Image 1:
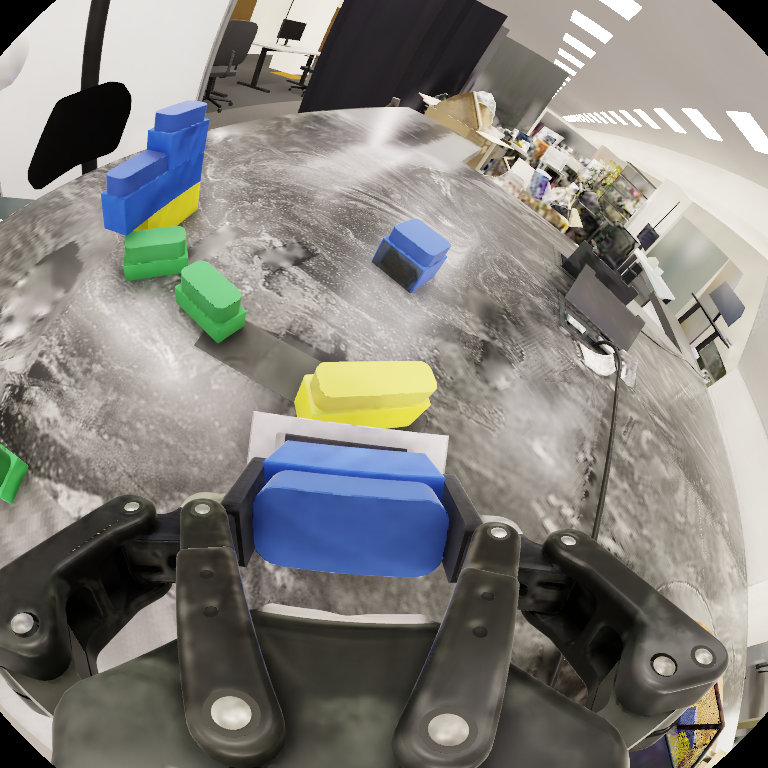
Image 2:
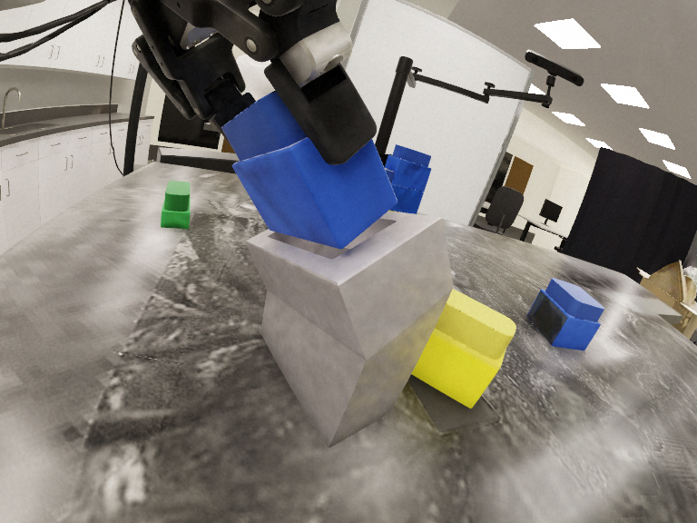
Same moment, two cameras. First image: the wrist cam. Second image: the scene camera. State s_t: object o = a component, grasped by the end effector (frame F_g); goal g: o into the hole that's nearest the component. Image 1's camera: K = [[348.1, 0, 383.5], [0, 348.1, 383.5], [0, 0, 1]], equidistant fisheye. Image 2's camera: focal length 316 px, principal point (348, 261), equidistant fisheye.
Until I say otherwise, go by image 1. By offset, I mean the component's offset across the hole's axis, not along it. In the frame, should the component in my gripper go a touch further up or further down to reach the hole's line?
up
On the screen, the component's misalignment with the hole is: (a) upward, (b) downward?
(b) downward
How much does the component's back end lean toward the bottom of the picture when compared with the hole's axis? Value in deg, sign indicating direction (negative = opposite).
9
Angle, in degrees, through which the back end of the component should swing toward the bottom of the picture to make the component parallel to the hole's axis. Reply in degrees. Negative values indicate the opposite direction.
-9
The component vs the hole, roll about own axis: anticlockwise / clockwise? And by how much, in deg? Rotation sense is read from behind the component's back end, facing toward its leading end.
Anticlockwise, 2°
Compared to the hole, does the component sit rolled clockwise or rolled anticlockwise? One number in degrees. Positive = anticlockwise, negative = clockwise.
2
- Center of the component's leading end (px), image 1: (353, 481)
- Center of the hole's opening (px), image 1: (340, 476)
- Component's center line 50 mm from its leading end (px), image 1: (350, 529)
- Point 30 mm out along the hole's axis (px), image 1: (336, 487)
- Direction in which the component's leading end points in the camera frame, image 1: [-0.06, -0.03, 1.00]
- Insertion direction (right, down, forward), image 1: [-0.07, 0.13, 0.99]
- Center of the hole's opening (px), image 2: (323, 229)
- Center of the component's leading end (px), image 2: (324, 217)
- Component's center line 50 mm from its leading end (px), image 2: (271, 113)
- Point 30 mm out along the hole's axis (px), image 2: (301, 167)
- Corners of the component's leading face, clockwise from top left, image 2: (268, 230), (314, 197), (399, 201), (341, 250)
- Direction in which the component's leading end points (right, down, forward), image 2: [0.40, 0.77, 0.49]
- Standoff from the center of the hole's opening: 6.7 mm
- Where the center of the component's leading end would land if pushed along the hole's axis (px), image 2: (329, 231)
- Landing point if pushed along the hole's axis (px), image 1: (353, 479)
